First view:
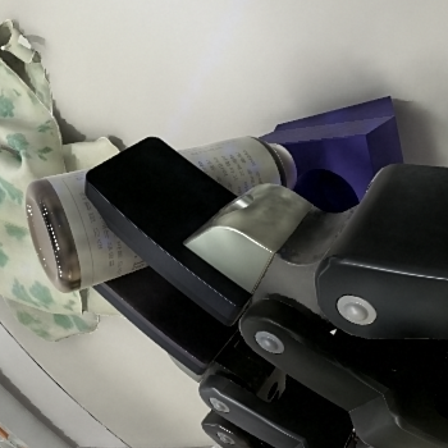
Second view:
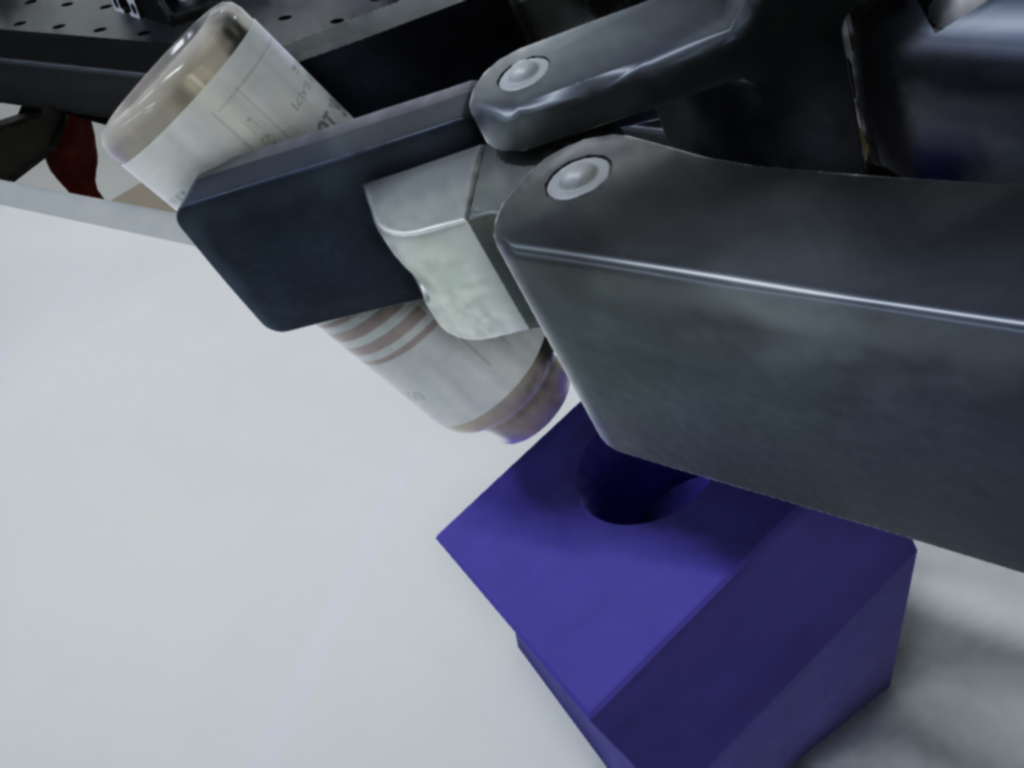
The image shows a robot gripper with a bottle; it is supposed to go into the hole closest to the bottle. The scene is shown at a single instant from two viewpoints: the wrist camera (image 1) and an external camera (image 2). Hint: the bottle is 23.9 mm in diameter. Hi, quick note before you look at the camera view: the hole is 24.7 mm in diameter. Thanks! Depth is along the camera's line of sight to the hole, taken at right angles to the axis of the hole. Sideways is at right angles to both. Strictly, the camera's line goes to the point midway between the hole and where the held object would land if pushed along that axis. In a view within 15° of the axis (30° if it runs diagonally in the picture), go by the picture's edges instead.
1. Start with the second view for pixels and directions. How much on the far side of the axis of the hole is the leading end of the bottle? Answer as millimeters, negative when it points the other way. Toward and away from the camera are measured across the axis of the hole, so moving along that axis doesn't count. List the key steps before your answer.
The second view: leading end at (529, 401), hole at (648, 456)
The first view: leading end at (276, 169), hole at (324, 206)
Let g be the gap along the axis, d the offset away from the second view's camera, and s the offset to the right in the second view
s ≈ -10.0 mm
In the second view it looks 17.3 mm out along the axis: 0.73 g + 0.68 d + 0.03 s = 17.3
In the first view it looks 4.3 mm out along the axis: 0.59 g - 0.56 d - 0.57 s = 4.3
Solving: g = 11.0 mm, d = 14.1 mm
Final answer: 14.1

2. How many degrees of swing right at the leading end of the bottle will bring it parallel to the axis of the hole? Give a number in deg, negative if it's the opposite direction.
-9
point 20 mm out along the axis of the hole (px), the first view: (291, 232)
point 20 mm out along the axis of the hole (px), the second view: (589, 368)
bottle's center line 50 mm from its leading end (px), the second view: (288, 182)
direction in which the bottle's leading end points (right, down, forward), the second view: [0.64, 0.58, 0.51]
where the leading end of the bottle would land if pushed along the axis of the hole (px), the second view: (562, 445)
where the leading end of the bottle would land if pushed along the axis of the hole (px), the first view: (295, 159)
